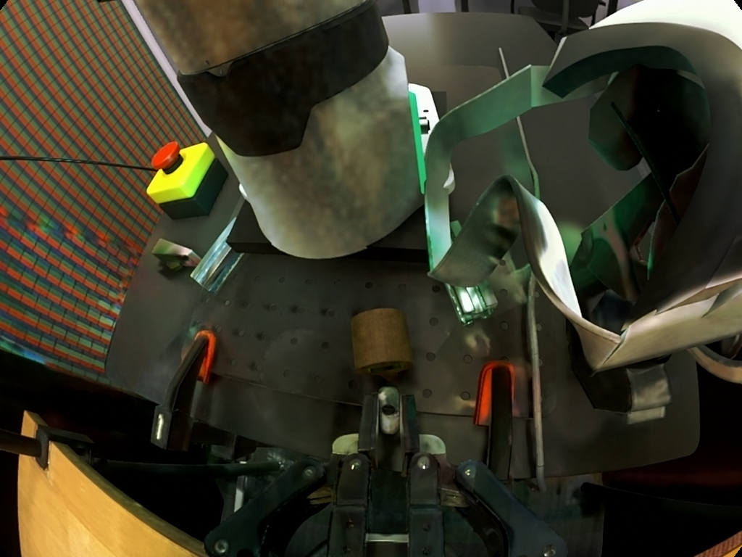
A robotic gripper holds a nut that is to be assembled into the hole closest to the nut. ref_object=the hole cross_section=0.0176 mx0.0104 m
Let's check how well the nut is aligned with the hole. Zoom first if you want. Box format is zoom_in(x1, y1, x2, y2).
zoom_in(330, 350, 460, 480)
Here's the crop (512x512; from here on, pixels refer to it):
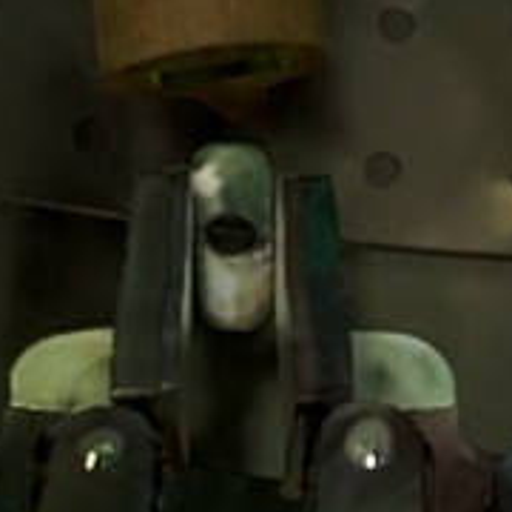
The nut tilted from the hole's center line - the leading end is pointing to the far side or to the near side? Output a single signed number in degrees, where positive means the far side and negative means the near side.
-2
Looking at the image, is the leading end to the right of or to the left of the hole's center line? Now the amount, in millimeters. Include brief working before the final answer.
Leading end at [229, 144], hole at [216, 72]
Gap along the axis ≈ 9.7 mm
Pushed straight in, it lands at [220, 77]
Its miss has a component of 3.4 px right
Scale that way ≈ 7.19 px/mm
Offset = 3.4 / 7.19 = 0.5 mm
Final answer: 0.5 mm right
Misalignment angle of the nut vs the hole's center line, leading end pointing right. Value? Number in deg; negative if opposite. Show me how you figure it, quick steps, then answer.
Leading end at [229, 144]
20 mm back along its center line: [232, 287]
If it were straight, that would be at [247, 285]
The difference has a component of 14.6 px left
At about 7.42 px/mm, that's 14.6 / 7.42 = 2.0 mm
Its back end leans asin(2.0 / 20) = 6° that way, so its leading end points right
Final answer: 6
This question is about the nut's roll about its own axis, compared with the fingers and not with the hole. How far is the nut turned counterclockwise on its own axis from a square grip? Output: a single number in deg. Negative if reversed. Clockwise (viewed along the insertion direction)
-1
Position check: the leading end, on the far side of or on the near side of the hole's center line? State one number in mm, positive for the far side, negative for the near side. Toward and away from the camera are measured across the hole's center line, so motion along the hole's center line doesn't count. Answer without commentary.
3.7
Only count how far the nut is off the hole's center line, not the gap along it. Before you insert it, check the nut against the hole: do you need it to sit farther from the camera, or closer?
Closer
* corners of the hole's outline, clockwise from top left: [147, 74], [276, 54], [283, 69], [161, 88]
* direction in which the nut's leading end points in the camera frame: [-0.01, -0.89, 0.45]
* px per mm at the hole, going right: 7.3
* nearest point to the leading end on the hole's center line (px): [225, 140]
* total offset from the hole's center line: 3.7 mm
